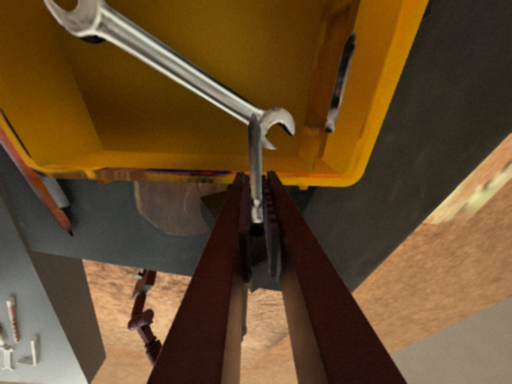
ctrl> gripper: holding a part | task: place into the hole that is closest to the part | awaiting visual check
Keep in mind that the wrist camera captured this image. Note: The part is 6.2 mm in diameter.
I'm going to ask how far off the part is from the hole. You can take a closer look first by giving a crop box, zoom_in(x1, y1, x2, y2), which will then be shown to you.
zoom_in(210, 160, 310, 260)
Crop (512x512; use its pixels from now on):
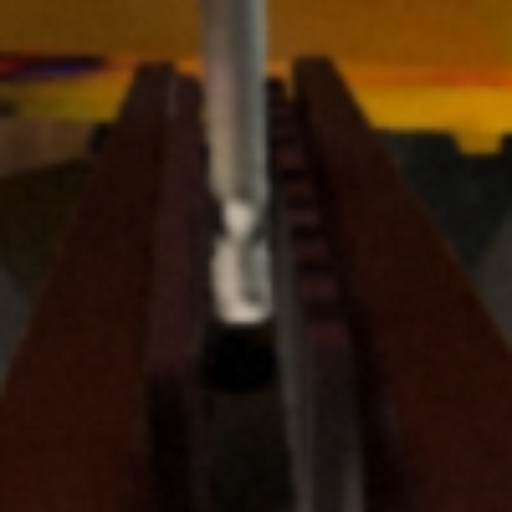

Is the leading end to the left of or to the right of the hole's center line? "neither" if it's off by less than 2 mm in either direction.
neither

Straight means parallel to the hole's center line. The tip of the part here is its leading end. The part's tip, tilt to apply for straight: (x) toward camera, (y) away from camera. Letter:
y

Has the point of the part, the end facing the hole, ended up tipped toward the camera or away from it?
Toward the camera

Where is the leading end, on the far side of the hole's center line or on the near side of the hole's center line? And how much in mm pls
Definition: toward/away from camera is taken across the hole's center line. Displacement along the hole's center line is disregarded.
Near side, 0.2 mm

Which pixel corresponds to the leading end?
[243, 311]

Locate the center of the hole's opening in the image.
[235, 362]

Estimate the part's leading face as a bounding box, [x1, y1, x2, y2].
[214, 298, 273, 325]

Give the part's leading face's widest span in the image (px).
59 px

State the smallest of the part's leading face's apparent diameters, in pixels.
27 px

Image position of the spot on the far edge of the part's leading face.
[244, 298]

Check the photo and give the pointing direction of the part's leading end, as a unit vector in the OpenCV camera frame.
[0.04, 0.96, 0.27]

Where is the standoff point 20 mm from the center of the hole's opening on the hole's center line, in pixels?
[242, 205]

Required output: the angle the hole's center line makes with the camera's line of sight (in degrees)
49°

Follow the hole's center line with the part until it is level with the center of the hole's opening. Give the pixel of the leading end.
[241, 364]

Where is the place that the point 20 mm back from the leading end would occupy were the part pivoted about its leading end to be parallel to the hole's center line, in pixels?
[252, 141]
